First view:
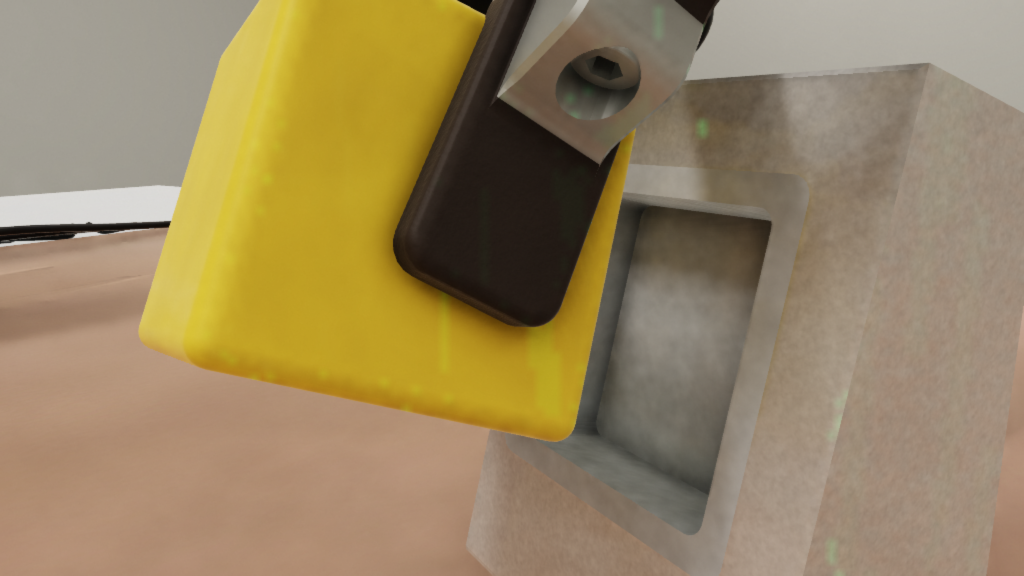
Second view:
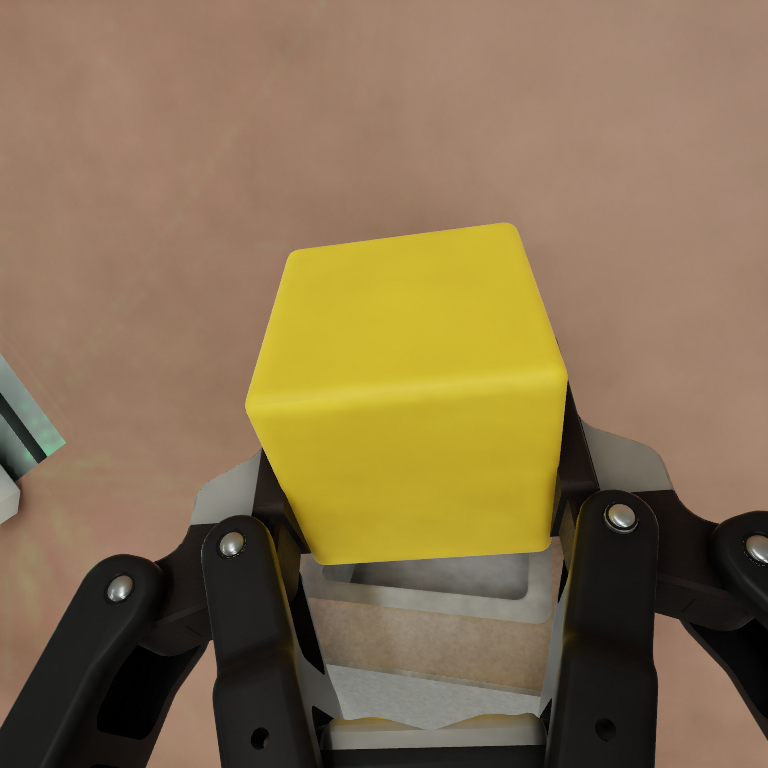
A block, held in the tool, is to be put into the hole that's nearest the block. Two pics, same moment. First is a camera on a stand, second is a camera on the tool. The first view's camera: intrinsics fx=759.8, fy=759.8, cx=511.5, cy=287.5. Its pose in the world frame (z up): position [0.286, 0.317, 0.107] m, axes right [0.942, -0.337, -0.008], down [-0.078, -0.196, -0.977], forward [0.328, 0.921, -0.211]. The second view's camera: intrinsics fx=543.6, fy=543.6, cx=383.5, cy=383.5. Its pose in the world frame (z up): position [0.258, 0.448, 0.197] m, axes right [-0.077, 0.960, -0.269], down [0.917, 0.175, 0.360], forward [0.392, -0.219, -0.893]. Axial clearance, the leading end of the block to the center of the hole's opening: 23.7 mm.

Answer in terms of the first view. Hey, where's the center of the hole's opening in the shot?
(625, 338)
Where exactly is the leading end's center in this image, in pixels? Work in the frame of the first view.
(519, 272)
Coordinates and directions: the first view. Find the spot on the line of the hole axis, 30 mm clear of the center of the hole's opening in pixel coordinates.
(483, 321)
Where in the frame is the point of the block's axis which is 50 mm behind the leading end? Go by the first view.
(209, 167)
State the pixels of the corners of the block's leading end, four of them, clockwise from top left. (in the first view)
(480, 157), (649, 97), (578, 445), (421, 404)
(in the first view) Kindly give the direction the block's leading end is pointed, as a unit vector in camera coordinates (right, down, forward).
[0.83, 0.27, 0.50]
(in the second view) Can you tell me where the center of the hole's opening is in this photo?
(434, 509)
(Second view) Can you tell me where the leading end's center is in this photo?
(426, 469)
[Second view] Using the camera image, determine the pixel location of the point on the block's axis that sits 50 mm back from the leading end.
(398, 298)
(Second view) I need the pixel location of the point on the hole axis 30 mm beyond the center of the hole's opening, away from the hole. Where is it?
(419, 426)
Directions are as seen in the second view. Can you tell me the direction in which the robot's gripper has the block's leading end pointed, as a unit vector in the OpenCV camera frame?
[0.15, 0.73, 0.67]
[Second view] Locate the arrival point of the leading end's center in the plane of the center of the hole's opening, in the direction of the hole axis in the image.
(437, 533)
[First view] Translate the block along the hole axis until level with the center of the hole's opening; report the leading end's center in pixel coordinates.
(627, 290)
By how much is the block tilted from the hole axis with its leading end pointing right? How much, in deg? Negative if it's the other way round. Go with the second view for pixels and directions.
-1
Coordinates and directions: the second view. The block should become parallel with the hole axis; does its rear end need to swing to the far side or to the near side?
Far side
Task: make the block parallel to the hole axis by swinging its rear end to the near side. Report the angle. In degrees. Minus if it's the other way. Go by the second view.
-8
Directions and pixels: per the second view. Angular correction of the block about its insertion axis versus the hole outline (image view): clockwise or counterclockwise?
clockwise
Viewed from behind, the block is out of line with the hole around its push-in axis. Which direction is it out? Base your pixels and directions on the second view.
Counterclockwise
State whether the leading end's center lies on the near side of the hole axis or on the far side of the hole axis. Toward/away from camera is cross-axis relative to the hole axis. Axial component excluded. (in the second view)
Near side
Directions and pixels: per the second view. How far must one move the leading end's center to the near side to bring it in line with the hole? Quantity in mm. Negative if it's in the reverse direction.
-8.8
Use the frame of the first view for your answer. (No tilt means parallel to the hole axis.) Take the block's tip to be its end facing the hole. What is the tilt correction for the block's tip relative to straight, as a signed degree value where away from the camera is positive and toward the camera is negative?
+2°
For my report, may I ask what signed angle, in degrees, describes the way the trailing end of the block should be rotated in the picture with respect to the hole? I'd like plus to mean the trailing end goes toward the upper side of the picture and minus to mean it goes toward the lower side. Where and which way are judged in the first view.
-8°
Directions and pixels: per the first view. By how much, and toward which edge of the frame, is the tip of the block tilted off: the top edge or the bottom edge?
8° toward the bottom edge
